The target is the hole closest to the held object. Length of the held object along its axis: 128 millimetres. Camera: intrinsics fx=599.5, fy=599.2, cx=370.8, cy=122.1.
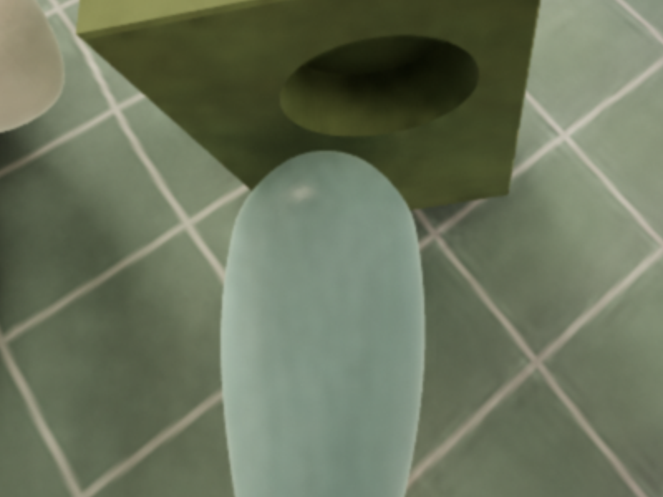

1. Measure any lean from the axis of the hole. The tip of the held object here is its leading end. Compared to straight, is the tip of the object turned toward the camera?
Yes
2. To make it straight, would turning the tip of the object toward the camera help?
No
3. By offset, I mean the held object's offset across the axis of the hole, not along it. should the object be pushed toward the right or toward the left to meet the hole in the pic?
toward the right
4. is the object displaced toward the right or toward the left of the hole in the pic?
toward the left
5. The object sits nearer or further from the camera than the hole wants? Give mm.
Further, 14.2 mm.
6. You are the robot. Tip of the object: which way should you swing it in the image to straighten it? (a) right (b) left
b
